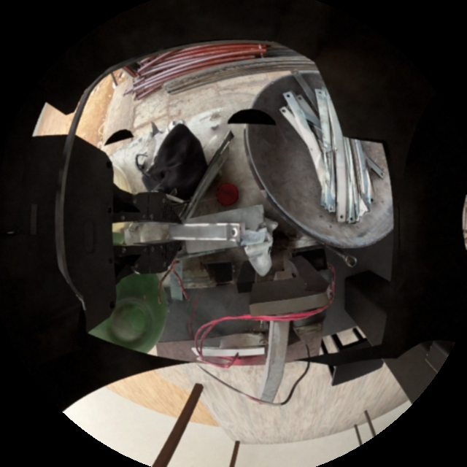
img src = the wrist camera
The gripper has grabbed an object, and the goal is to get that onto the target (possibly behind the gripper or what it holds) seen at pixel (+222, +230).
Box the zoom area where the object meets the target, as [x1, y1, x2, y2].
[150, 150, 320, 320]
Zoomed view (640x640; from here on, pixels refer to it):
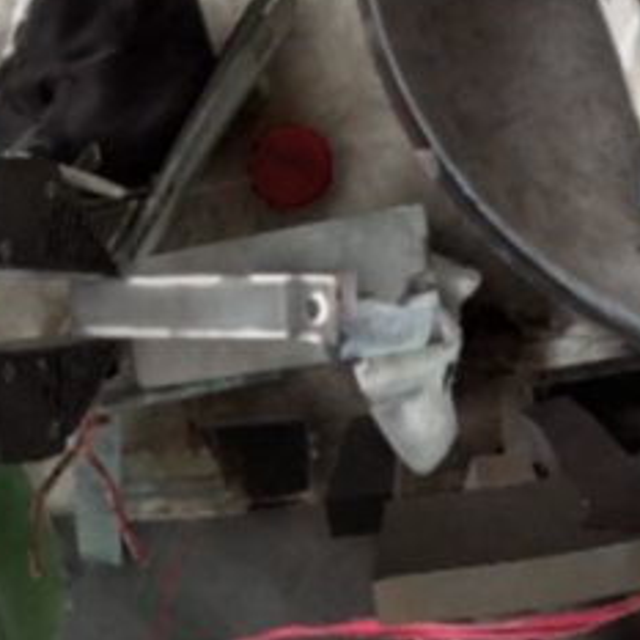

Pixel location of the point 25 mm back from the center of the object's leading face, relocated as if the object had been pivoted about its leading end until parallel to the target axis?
(212, 299)

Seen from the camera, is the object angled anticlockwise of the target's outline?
No

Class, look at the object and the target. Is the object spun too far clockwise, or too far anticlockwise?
clockwise

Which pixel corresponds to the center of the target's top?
(271, 301)

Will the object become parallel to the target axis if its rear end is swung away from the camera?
Yes

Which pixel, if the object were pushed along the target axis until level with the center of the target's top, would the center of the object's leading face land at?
(240, 294)

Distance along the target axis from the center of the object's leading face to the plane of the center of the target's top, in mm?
Unclear from nearly end-on: roughly 0 to 24 mm. A side view would settle it.

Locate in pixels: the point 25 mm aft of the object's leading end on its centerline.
(222, 300)

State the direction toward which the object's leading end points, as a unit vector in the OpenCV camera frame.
[0.03, -0.09, 1.00]

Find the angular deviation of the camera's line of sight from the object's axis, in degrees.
9

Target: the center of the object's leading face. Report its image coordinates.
(233, 295)

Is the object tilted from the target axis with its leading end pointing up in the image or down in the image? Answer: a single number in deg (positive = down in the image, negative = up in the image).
-2

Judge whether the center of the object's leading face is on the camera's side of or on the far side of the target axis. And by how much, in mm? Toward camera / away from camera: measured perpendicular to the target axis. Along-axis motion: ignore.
12 mm to the far side

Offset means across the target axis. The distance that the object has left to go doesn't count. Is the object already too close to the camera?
No
